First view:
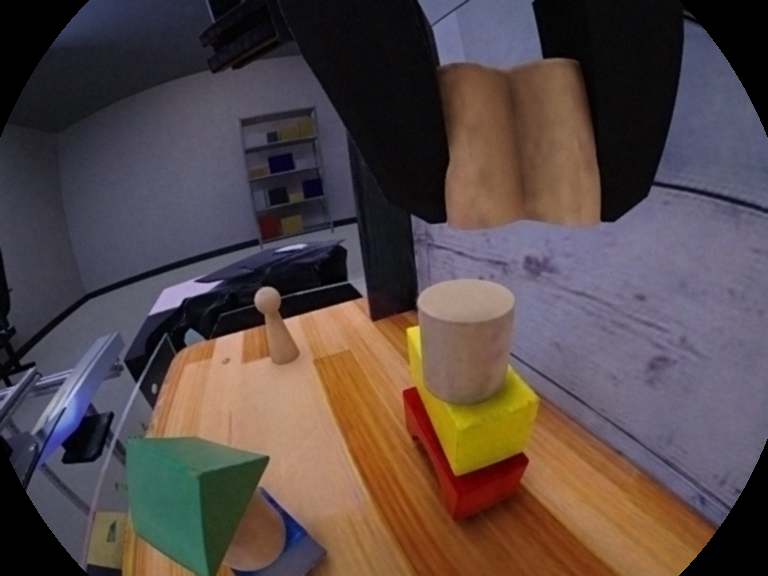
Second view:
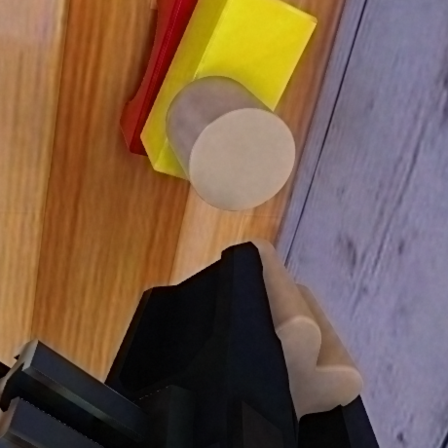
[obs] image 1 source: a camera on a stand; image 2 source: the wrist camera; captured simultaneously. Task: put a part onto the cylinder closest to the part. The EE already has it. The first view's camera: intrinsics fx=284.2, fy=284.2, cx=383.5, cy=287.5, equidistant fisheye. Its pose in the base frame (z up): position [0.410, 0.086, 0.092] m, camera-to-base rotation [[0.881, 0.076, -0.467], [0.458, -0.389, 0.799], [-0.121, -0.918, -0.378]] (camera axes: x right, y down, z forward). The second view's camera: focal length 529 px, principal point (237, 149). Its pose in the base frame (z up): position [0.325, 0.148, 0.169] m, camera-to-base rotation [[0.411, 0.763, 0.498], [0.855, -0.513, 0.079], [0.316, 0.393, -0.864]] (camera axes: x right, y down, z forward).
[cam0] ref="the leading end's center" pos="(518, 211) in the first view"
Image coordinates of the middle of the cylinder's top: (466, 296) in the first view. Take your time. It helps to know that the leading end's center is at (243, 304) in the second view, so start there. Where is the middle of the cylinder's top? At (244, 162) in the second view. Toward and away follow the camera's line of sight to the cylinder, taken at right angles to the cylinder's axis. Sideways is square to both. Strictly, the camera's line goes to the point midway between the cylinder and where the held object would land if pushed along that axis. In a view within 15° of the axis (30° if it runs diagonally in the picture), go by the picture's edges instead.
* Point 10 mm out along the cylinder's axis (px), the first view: (466, 263)
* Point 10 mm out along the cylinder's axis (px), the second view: (258, 179)
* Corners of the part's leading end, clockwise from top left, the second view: (159, 308), (259, 230), (321, 300), (229, 369)
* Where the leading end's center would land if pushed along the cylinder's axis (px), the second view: (210, 237)
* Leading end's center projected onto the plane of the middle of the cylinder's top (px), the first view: (512, 334)
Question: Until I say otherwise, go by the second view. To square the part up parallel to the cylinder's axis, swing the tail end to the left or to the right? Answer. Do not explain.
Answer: Right
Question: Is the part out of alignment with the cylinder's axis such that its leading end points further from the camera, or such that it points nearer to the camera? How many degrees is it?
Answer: 2.1° further
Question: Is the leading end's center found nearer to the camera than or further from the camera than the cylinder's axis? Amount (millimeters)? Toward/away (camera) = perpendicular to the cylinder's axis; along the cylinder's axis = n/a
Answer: 14.1 mm further
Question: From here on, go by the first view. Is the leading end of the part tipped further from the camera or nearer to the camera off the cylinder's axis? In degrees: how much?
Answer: 2.6° further
